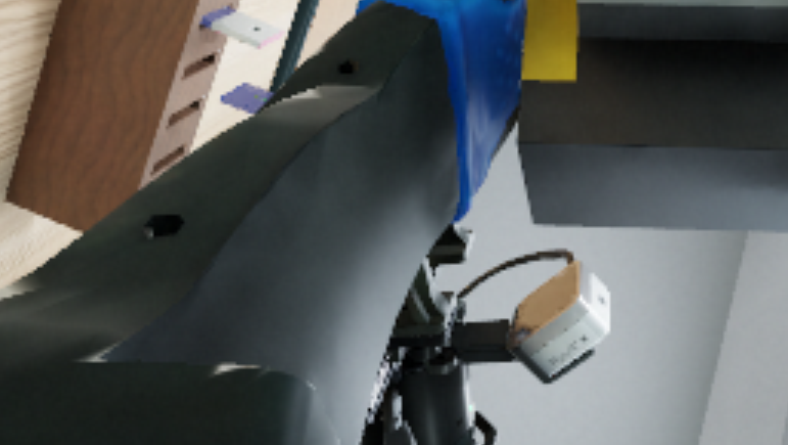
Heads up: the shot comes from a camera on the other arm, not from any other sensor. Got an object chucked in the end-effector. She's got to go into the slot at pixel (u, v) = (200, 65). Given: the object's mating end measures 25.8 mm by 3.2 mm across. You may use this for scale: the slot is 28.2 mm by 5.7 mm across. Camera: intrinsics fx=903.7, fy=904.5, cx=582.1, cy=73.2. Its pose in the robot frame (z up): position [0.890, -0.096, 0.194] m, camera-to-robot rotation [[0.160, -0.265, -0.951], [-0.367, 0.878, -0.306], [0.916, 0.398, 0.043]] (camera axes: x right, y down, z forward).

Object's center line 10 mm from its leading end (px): (253, 99)
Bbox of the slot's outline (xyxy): [181, 52, 216, 80]
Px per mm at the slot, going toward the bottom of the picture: 2.3
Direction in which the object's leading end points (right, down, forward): [-0.94, -0.35, -0.04]
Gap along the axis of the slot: 15 mm
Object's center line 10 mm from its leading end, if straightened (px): (252, 100)
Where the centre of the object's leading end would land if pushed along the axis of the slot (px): (201, 78)
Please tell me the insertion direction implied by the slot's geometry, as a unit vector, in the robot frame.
[0.00, 0.00, -1.00]
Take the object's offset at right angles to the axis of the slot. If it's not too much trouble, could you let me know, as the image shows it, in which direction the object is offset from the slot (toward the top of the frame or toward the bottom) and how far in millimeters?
Toward the bottom of the frame, 5 mm
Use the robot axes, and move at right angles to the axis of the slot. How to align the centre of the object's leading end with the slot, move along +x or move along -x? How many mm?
Unclear from this view: probably between 2 mm -x and 14 mm +x. A closer look or another angle would help.
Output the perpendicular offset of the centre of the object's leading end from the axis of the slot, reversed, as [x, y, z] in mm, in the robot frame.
[10.7, -3.4, 0.0]
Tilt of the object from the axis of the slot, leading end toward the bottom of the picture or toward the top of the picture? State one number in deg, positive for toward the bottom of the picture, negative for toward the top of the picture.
+3
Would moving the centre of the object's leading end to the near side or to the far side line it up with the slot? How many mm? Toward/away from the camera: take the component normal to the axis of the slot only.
Can't tell exactly from this view: somewhere between 14 mm to the near side and 3 mm to the far side. A closer look or another angle would help.
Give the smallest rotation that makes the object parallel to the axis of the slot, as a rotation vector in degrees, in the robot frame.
[-3, -1, 0]
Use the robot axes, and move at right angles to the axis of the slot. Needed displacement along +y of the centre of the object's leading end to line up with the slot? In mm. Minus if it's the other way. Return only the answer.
-3
